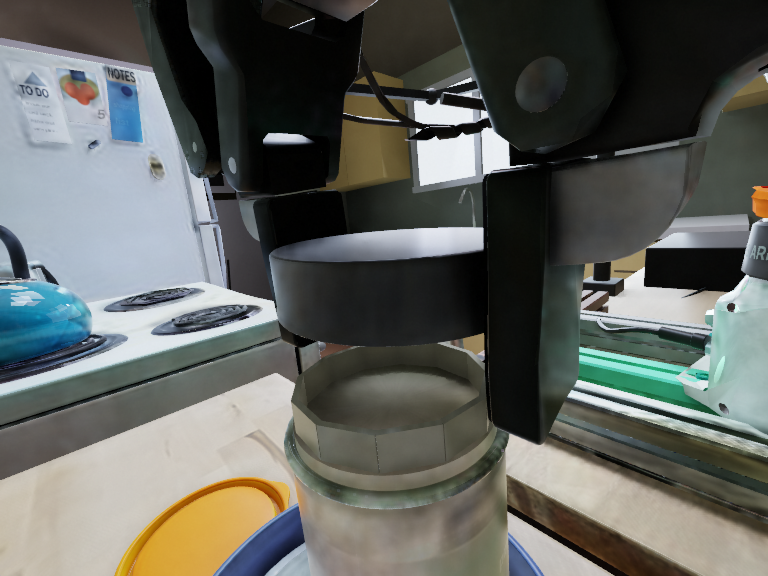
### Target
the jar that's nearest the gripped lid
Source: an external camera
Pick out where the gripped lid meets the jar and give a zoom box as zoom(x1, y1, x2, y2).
zoom(280, 180, 660, 560)
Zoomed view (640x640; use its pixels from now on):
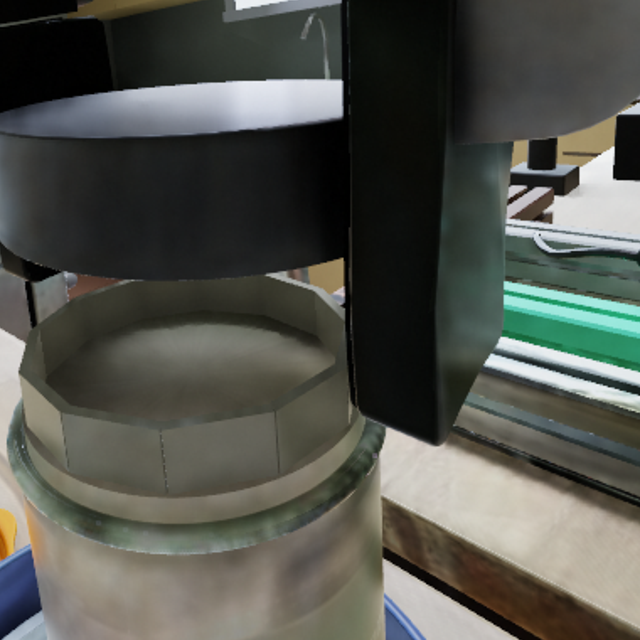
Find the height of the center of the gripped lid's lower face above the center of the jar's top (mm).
17.4 mm
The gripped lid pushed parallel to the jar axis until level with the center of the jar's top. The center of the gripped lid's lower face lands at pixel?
(213, 326)
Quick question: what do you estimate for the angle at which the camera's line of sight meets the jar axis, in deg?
64°
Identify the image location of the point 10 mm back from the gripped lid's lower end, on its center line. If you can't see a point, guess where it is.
(196, 119)
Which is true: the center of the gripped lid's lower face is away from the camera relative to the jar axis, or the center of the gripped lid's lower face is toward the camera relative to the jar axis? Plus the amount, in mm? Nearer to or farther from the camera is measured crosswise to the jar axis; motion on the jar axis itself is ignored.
toward, 1.0 mm
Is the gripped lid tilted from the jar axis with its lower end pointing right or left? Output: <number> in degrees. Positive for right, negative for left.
-1
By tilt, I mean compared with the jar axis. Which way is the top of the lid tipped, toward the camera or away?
toward
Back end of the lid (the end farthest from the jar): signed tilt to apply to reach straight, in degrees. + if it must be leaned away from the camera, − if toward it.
3°
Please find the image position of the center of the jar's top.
(186, 325)
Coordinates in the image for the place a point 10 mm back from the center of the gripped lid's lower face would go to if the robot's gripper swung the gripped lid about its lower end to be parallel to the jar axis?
(194, 119)
